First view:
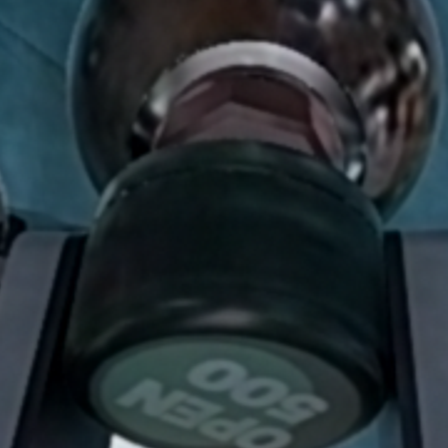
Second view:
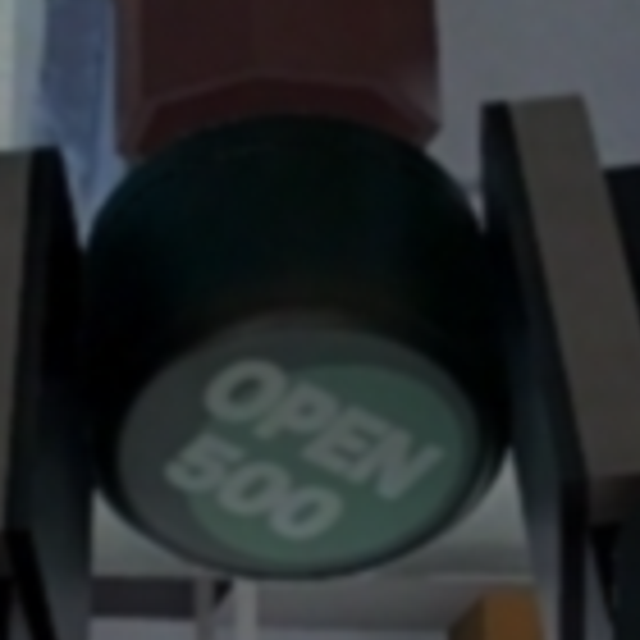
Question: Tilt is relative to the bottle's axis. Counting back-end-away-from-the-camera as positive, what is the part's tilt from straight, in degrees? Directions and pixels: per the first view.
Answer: 27 degrees
